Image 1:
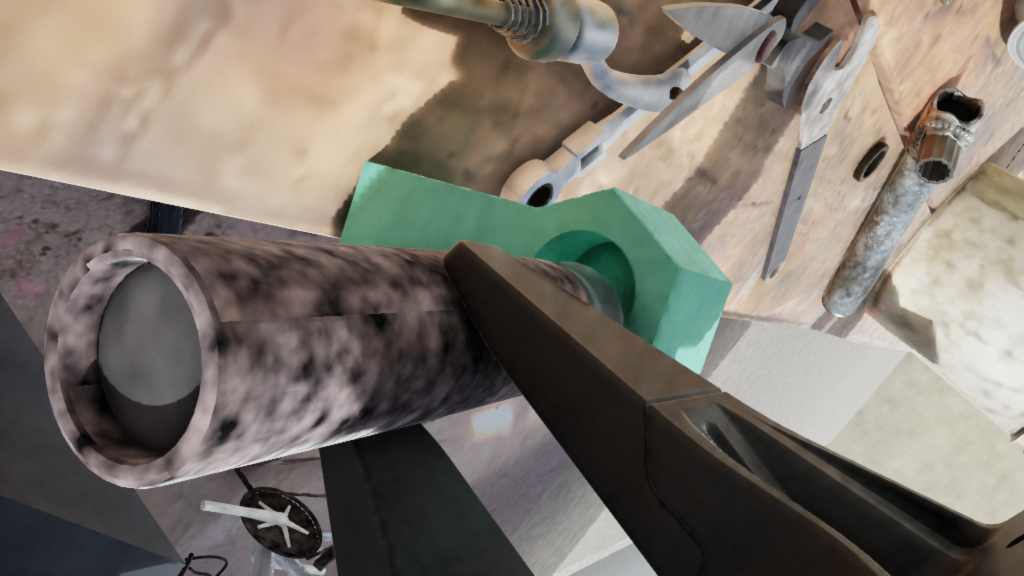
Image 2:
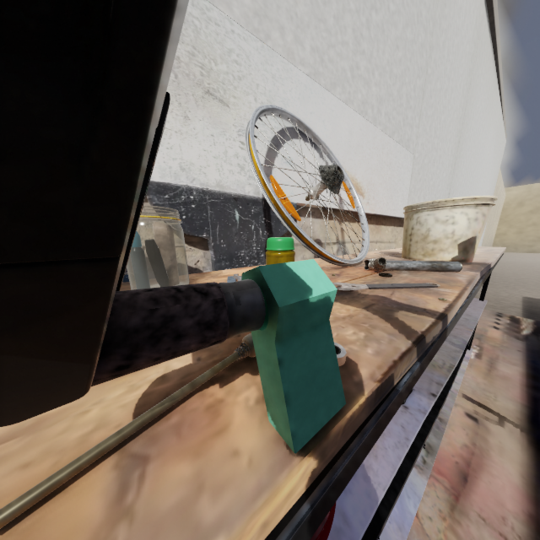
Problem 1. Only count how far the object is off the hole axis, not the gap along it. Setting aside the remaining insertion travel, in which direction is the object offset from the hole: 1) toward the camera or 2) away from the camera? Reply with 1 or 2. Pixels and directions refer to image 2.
1

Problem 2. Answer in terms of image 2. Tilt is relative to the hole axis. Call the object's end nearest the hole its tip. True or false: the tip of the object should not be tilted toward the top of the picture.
False

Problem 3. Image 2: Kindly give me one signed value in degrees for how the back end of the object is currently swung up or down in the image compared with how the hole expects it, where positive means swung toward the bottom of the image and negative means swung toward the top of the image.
-2°

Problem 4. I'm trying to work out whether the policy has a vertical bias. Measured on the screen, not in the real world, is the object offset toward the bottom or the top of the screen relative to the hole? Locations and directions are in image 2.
Top

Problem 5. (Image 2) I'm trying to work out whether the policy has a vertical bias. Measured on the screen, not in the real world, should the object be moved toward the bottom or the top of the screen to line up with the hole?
Bottom

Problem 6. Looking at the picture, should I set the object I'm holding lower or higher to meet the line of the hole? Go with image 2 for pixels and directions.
lower

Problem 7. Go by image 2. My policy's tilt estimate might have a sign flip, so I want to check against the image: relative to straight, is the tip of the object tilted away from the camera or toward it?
The tip is tilted away from the camera.

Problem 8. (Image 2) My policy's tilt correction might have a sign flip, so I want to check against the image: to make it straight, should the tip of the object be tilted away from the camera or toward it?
The tip should be tilted toward the camera.

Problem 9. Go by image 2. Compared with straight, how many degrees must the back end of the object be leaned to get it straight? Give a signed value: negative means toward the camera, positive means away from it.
+4°
